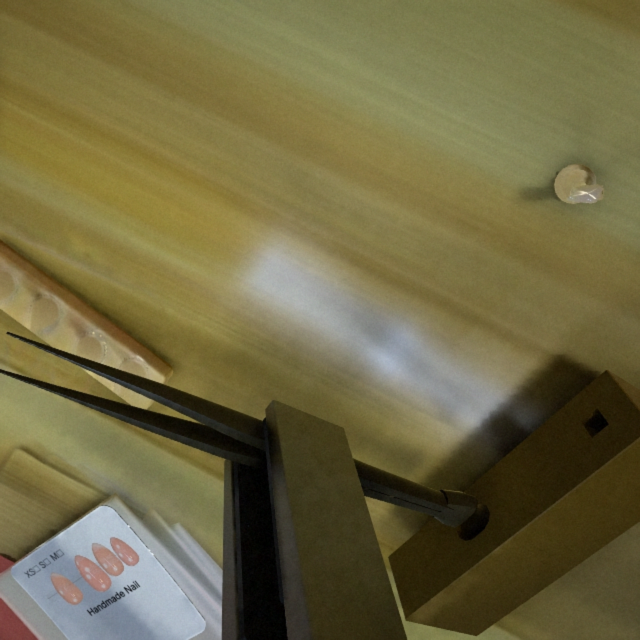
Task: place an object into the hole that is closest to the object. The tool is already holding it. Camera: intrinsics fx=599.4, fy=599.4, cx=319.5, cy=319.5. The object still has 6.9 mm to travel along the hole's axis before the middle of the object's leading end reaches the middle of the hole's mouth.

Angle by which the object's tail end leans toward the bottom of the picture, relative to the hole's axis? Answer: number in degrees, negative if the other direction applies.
0.3
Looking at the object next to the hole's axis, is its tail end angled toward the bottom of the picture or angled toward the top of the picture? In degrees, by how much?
0.3° down
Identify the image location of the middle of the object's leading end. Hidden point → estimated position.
(466, 512)
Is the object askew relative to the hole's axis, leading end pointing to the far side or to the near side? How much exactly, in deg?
1.0° to the near side
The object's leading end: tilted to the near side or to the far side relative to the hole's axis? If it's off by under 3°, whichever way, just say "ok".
ok
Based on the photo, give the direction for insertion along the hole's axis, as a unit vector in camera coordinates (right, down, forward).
[0.80, 0.39, 0.46]
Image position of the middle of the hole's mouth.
(473, 522)
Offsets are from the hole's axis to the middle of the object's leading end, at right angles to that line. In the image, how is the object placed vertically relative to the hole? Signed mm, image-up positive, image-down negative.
+2 mm
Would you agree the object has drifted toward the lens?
Yes
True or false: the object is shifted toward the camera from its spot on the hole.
True
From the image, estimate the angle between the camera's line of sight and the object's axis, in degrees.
44.4
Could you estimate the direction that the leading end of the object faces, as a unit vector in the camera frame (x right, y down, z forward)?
[0.81, 0.39, 0.45]
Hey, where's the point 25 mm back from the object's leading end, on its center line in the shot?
(409, 493)
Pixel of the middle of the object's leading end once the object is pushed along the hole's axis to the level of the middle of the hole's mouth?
(480, 517)
